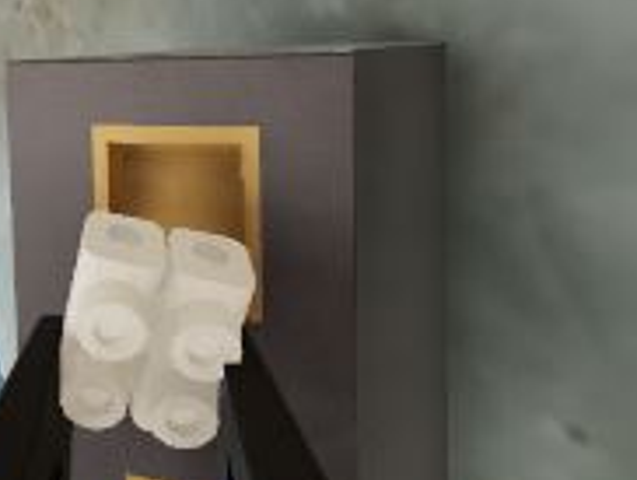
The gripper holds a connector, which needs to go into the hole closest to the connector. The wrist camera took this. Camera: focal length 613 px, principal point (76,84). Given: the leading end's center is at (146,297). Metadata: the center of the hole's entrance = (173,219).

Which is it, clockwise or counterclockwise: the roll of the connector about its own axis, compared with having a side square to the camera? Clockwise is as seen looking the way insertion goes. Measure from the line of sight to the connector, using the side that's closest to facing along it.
Clockwise
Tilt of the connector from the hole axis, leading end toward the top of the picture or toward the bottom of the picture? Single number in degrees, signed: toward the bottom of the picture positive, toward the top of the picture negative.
-14
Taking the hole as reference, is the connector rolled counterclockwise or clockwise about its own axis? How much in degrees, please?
16° clockwise
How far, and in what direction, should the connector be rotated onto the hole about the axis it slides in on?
16 degrees counterclockwise
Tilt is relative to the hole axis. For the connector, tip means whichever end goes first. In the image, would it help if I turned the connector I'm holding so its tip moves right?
Yes
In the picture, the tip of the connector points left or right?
left
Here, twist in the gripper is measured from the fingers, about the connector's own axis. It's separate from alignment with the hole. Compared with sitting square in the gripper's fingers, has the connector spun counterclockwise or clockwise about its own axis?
Clockwise
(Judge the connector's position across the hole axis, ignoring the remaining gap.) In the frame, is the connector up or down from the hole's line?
It's down from the line in the frame.
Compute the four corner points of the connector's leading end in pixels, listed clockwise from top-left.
(89,208), (242,240), (198,380), (59,349)
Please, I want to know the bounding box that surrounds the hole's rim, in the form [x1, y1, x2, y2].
[106, 141, 245, 302]
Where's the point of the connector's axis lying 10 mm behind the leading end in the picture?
(147,350)
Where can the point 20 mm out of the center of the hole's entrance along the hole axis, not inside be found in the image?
(141,261)
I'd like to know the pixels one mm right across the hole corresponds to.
6.2
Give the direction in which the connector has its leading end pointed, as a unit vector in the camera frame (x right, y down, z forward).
[0.09, -0.31, 0.94]
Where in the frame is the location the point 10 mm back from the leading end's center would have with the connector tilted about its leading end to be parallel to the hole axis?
(125,330)
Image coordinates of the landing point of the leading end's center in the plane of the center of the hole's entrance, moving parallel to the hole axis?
(171,258)
